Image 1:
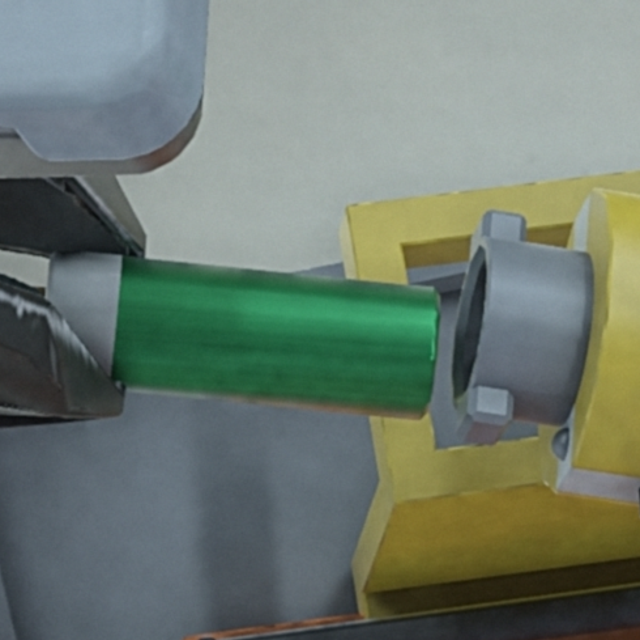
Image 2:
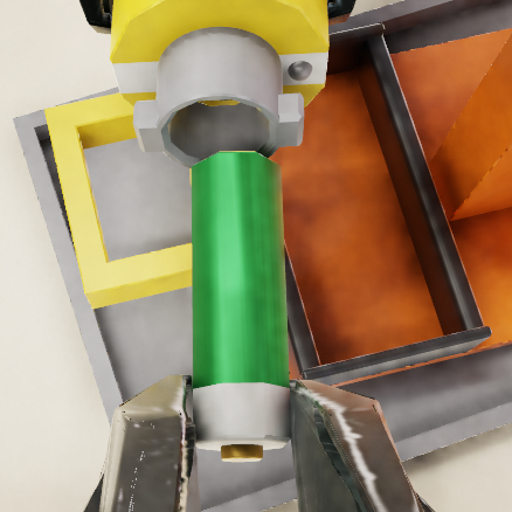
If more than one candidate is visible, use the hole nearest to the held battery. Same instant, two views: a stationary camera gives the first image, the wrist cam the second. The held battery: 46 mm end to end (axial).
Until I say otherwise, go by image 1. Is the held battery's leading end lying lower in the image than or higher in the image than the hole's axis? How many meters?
0.004 m lower

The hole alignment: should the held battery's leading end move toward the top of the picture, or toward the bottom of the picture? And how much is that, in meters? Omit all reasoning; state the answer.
0.004 m up

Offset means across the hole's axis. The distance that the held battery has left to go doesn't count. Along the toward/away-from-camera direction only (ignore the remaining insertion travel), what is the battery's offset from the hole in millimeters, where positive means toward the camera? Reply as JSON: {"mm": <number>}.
{"mm": -3}

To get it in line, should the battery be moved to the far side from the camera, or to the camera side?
To the camera side, 3 mm.

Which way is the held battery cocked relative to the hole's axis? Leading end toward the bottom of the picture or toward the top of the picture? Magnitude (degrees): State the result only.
3.0 degrees up

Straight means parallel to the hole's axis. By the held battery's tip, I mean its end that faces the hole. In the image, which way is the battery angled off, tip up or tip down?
Tip up

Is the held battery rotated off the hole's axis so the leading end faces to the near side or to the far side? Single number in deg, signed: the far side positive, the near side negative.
-4.1

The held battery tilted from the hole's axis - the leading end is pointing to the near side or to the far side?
Near side
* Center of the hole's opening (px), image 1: (469, 323)
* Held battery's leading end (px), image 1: (433, 354)
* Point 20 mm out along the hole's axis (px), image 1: (294, 296)
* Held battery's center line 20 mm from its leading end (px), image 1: (257, 337)
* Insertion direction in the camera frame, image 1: [0.97, 0.15, 0.17]
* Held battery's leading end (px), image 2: (235, 170)
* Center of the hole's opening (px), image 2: (218, 137)
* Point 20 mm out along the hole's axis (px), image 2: (217, 253)
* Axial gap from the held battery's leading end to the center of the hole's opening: 0.003 m
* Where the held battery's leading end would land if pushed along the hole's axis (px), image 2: (235, 154)
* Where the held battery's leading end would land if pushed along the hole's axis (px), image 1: (459, 358)

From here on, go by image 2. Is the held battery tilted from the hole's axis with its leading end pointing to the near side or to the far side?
Near side
